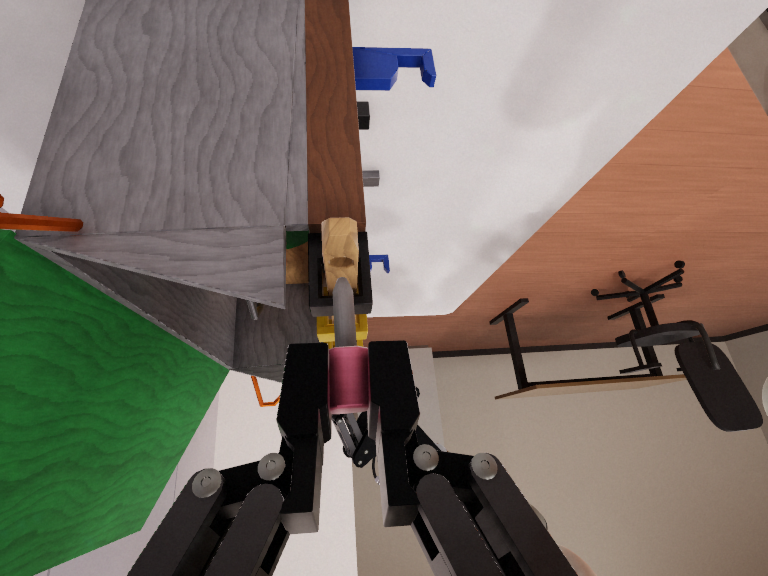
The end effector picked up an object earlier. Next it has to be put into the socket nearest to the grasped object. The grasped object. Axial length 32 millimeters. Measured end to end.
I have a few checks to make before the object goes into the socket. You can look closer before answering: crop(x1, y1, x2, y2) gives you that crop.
crop(220, 240, 420, 440)
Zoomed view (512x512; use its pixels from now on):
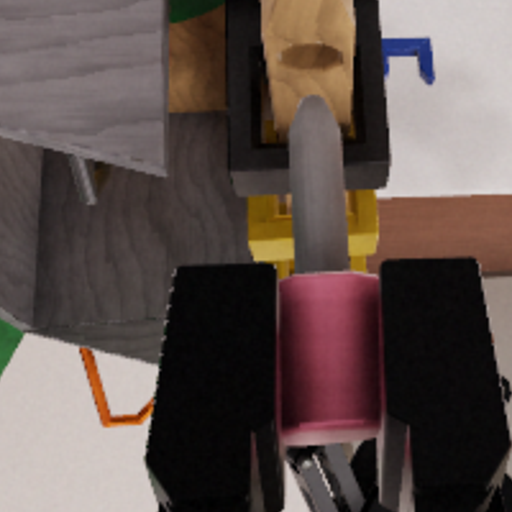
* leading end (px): (312, 97)
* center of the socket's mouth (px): (309, 58)
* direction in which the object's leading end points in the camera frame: [-0.09, -0.92, 0.38]
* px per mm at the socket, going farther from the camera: 4.2
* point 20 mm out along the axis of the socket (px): (319, 249)
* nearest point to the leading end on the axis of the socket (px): (312, 107)
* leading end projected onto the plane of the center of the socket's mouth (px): (309, 48)
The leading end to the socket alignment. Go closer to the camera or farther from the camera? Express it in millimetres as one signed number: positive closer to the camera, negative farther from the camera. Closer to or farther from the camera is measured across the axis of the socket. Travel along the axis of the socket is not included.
-2
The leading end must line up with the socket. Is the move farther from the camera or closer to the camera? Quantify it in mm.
2 mm farther
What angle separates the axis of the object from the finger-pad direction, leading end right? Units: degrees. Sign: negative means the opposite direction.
-3
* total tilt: 1 degree
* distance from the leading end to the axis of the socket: 2 mm
